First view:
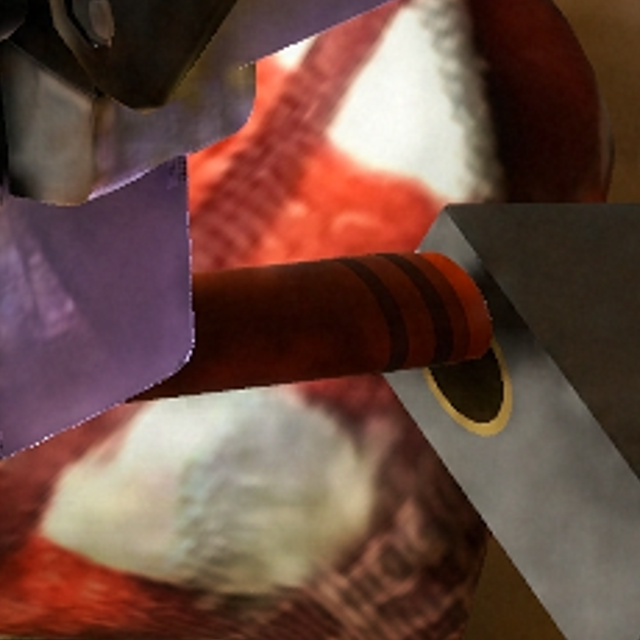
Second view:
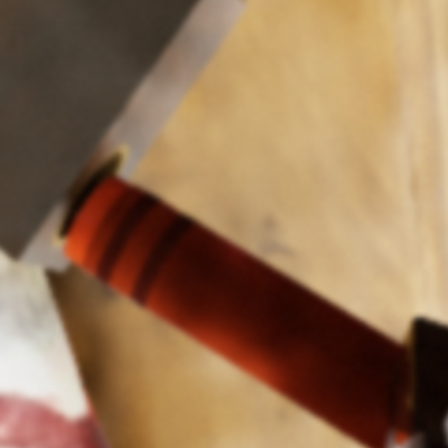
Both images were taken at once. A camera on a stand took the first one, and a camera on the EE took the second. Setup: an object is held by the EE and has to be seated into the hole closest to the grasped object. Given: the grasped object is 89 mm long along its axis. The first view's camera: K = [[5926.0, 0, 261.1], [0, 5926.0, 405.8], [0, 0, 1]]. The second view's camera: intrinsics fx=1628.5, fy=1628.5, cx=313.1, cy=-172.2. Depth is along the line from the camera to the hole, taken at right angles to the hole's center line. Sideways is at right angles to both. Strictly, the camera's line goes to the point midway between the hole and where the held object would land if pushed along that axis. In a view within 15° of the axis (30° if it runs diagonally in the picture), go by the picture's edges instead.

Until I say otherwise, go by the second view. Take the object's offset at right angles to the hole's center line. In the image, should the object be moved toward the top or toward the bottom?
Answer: Top
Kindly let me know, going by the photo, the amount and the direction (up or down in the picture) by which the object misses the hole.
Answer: Down, 1.9 mm
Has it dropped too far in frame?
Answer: Yes
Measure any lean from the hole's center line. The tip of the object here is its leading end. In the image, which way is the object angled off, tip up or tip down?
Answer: Tip down
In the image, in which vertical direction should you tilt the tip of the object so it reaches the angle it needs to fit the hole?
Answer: Up
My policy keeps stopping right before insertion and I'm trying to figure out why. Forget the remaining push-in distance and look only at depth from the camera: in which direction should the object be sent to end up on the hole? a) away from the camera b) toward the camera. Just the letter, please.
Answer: a
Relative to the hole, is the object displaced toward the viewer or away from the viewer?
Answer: Toward the viewer
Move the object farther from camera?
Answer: Yes
